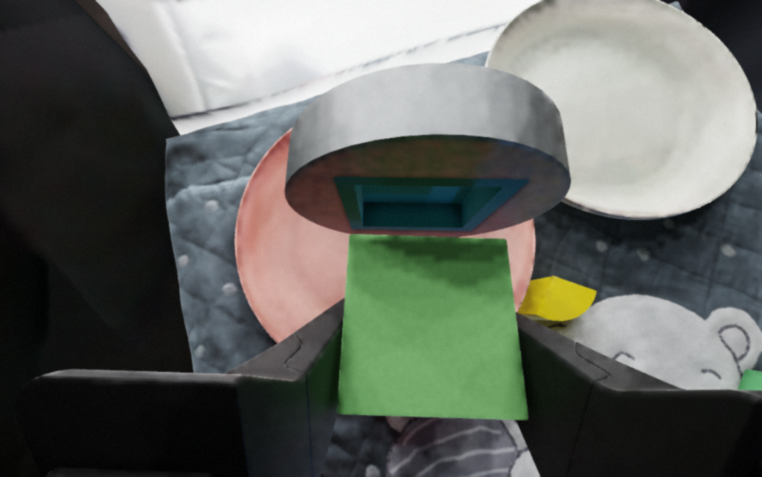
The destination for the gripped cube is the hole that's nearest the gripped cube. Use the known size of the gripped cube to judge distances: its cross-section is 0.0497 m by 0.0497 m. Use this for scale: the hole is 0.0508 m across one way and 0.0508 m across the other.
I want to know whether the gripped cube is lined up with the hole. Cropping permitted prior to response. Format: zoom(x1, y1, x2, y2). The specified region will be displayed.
zoom(180, 77, 580, 477)
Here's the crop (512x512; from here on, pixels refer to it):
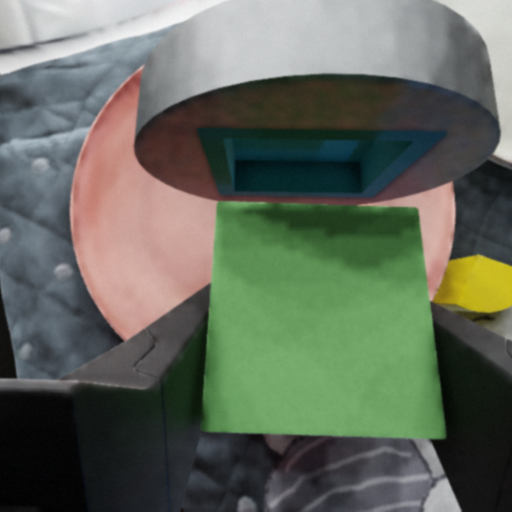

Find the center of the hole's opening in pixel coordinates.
(306, 171)

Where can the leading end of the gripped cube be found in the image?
(304, 231)

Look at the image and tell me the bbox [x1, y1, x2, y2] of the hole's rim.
[222, 138, 414, 193]

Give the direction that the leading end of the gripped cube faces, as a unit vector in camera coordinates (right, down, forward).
[0.03, -0.94, 0.34]

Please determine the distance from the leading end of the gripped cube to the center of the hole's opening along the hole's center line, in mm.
21 mm

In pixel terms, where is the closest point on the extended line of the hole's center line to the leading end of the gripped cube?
(307, 233)

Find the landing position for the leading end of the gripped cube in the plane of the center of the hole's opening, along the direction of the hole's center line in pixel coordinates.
(303, 167)

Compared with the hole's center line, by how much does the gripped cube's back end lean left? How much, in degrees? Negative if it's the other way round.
0

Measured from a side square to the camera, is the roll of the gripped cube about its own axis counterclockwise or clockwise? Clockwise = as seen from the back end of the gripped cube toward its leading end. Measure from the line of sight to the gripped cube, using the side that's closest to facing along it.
clockwise

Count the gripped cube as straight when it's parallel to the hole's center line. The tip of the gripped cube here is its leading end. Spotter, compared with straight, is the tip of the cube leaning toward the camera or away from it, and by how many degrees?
Away from the camera, 6°

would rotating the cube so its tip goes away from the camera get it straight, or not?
no

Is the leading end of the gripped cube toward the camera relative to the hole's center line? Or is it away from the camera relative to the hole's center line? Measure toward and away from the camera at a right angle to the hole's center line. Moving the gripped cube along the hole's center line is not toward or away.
toward
